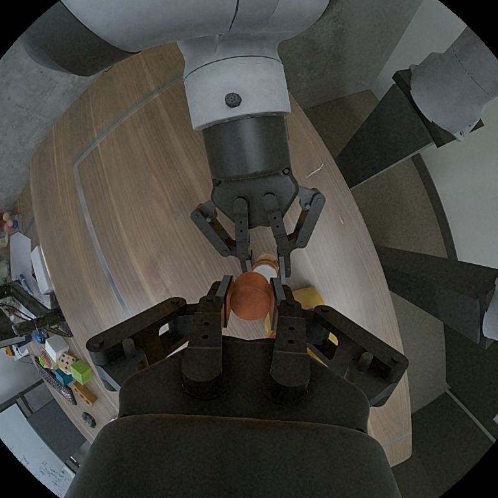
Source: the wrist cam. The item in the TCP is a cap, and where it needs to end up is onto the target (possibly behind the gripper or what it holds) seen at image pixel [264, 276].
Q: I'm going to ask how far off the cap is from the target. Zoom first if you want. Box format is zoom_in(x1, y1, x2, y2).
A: zoom_in(210, 230, 310, 330)
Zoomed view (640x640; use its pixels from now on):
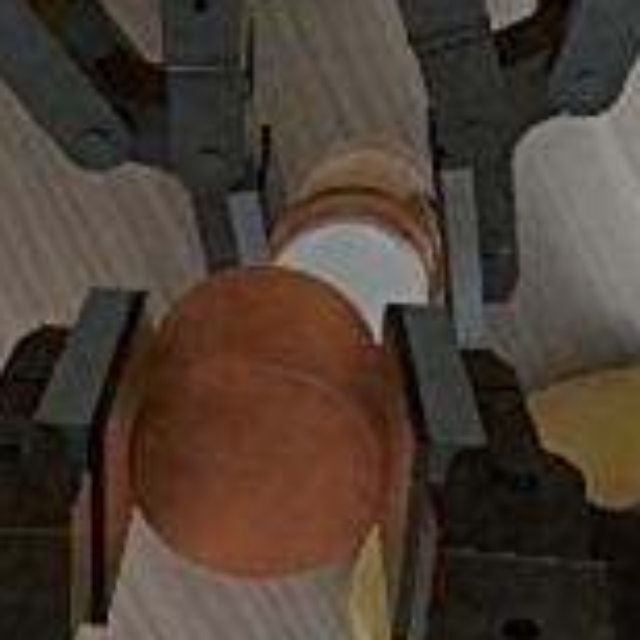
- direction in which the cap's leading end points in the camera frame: [0.03, -0.26, 0.97]
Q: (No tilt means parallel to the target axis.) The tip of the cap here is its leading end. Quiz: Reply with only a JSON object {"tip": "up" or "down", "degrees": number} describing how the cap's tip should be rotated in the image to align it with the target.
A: {"tip": "down", "degrees": 10}
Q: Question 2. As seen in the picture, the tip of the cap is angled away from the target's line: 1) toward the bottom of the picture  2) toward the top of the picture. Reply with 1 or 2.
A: 2
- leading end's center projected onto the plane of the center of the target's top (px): (295, 304)
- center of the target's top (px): (346, 295)
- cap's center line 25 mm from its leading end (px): (259, 477)
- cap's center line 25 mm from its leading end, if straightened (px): (233, 438)
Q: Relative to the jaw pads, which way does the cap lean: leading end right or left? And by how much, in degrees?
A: 0°
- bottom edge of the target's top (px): (345, 371)
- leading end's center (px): (263, 372)
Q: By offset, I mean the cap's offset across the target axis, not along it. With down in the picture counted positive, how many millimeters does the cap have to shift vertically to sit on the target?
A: -1.5 mm
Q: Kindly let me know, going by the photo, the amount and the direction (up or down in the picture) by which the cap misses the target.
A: Down, 1.5 mm
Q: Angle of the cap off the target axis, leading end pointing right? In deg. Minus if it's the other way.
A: -6
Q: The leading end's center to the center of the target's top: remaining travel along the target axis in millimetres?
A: Hard to tell when looking along the axis: about 21 to 41 mm. A side view would help.
